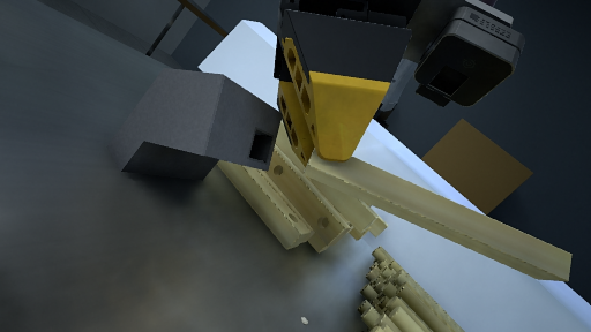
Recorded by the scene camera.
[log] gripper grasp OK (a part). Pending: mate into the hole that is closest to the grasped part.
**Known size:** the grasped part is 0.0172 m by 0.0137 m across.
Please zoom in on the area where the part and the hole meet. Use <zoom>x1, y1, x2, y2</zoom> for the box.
<zoom>230, 50, 470, 290</zoom>
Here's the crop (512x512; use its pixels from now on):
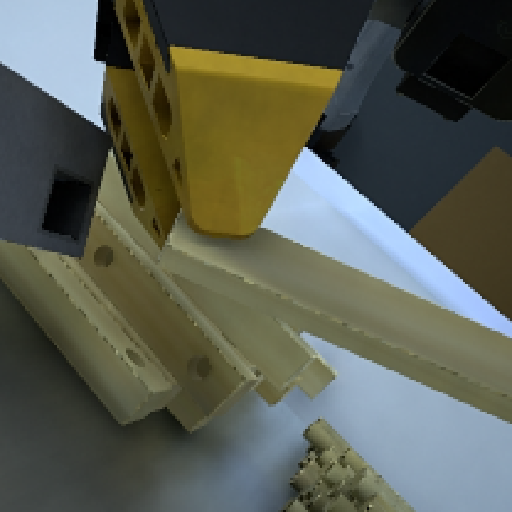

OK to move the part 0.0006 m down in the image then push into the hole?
No. That move goes the wrong way. Tilt the part's rear end 12° up in the image and 23° toward the camera, pivoting on its leading end. Twist it 18° counterclockwise, as seen from its rear end. Shift the part 0.0006 m up in the image. Then push it straight in.

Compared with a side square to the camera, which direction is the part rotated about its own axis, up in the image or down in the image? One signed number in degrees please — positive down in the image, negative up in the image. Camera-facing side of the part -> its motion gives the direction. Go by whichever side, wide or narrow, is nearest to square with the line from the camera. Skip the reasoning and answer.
-20

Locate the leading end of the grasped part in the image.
(171, 230)

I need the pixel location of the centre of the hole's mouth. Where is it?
(67, 206)

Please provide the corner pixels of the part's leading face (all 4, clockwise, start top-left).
(188, 193), (165, 245), (155, 265), (176, 218)

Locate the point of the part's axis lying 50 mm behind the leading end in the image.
(365, 317)

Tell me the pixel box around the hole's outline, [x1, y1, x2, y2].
[41, 169, 91, 239]

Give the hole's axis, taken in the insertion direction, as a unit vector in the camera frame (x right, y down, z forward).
[-0.89, -0.21, 0.41]

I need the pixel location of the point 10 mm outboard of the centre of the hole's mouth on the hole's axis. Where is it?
(101, 213)

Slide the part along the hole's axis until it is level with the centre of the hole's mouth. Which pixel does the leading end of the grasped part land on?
(67, 208)

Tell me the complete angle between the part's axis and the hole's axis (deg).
26°
